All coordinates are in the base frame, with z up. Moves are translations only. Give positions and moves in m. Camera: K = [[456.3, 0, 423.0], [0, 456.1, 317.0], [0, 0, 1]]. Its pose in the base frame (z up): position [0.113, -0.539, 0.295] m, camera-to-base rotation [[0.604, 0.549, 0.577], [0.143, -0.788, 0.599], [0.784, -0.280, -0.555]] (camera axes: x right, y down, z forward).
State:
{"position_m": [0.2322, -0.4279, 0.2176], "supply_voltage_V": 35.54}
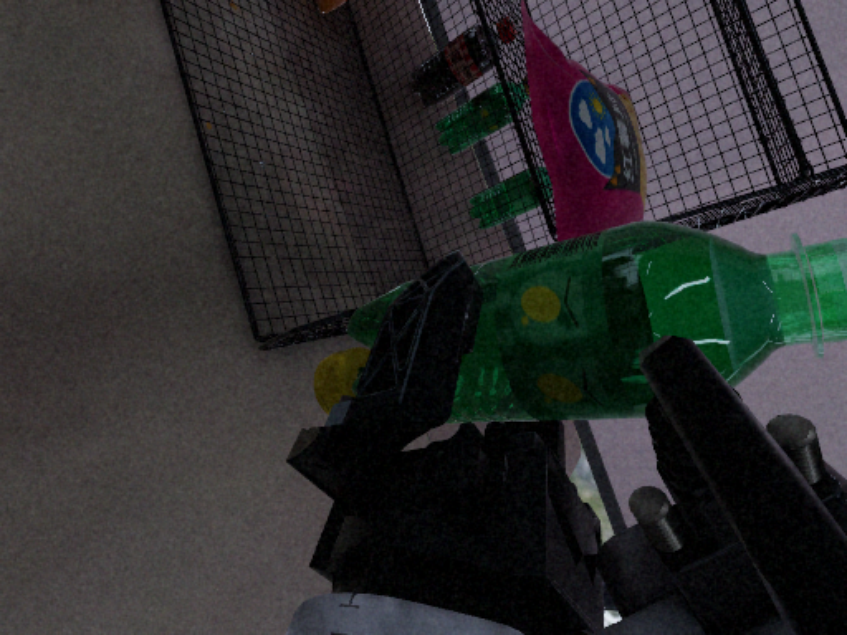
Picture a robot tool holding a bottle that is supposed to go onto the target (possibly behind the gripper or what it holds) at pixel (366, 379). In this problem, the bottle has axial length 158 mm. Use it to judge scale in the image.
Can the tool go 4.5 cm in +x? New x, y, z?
[0.2772, -0.4279, 0.2176]
